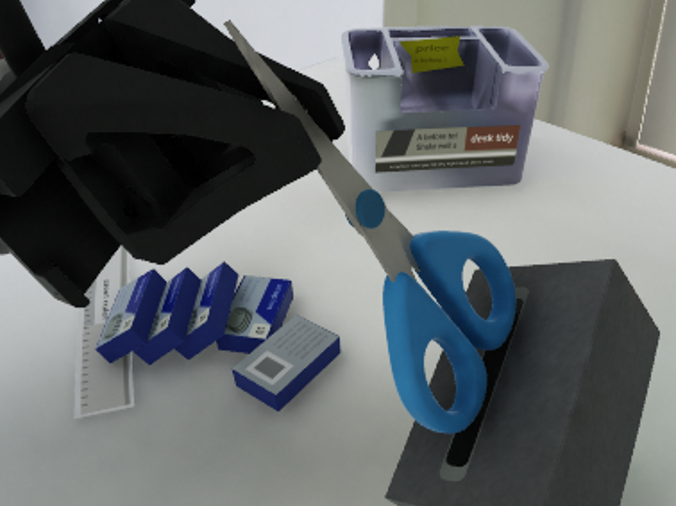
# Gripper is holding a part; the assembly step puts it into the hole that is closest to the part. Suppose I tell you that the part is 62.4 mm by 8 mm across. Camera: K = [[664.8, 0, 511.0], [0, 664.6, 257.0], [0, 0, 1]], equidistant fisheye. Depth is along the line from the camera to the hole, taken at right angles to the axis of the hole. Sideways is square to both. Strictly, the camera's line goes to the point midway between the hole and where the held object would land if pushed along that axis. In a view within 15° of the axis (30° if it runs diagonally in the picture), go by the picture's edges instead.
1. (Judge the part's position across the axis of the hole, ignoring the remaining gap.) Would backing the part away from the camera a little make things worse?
No

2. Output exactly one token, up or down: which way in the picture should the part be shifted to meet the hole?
down

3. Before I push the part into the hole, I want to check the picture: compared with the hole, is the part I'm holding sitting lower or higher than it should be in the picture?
higher

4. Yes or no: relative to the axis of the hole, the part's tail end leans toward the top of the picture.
Yes

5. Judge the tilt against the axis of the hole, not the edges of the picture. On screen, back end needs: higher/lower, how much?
Lower, 4°

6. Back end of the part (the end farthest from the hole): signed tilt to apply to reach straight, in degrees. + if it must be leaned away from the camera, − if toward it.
2°

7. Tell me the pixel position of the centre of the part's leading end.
(489, 367)

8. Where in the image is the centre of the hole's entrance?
(486, 378)

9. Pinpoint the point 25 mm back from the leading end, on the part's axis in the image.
(452, 321)

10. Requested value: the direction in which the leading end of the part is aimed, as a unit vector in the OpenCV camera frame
[0.41, 0.65, 0.64]

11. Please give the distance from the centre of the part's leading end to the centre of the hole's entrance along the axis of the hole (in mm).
3.9

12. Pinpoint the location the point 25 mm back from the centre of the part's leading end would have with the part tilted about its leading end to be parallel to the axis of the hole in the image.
(447, 325)

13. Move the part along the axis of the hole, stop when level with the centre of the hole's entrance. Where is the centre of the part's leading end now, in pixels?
(495, 372)
